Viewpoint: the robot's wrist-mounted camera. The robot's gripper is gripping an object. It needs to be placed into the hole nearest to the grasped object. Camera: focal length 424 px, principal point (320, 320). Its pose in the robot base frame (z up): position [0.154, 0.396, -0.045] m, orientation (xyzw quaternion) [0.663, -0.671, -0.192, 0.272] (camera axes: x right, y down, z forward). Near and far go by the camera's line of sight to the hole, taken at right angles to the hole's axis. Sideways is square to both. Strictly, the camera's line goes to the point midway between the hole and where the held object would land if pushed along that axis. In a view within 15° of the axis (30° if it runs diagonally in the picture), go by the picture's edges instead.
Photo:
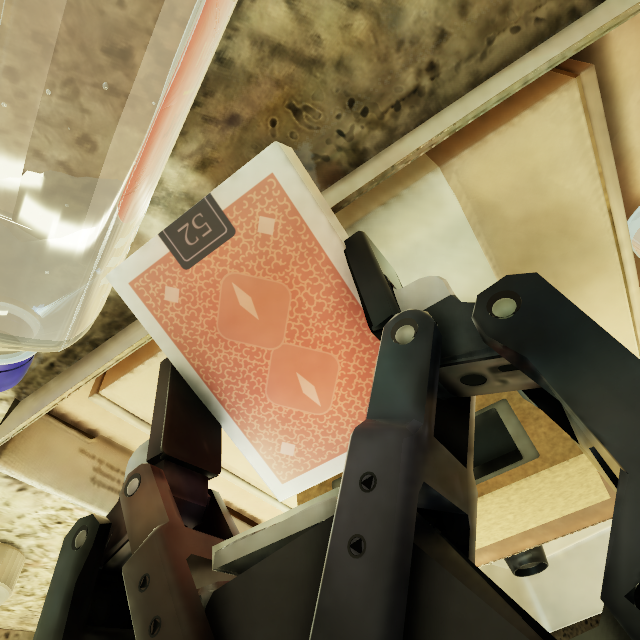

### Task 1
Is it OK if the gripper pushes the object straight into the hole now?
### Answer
No. Swing the object's back end 12° toward the bottom of the picture and 23° toward the viewer, pivoting on its leading end. Shift the object 8 mm toward the top of the picture. Then push it straight in.
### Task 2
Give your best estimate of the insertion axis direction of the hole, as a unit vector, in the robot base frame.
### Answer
[-0.81, -0.59, 0.00]
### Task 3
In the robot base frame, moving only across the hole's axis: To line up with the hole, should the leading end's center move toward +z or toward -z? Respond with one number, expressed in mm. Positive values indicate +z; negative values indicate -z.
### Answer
-4
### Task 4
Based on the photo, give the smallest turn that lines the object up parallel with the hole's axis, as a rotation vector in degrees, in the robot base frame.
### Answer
[15, -21, 0]
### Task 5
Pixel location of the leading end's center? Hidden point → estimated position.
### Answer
(363, 447)
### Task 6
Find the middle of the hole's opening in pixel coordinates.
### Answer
(422, 471)
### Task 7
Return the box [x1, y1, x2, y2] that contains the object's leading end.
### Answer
[279, 389, 456, 503]
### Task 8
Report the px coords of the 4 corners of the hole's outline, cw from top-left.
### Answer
(341, 480), (494, 406), (524, 459), (350, 535)
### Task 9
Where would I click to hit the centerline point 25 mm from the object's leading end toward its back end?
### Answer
(321, 388)
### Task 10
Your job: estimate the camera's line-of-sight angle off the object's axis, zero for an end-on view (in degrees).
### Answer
64°
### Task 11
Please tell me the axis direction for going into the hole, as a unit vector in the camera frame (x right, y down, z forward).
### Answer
[0.56, 0.61, 0.56]
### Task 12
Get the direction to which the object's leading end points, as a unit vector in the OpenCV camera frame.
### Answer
[0.56, 0.81, 0.16]
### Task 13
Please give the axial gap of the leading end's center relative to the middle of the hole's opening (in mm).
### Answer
35 mm
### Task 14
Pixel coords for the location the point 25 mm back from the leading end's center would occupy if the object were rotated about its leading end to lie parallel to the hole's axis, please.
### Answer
(321, 410)
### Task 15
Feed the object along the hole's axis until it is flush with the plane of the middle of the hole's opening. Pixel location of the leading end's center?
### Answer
(410, 487)
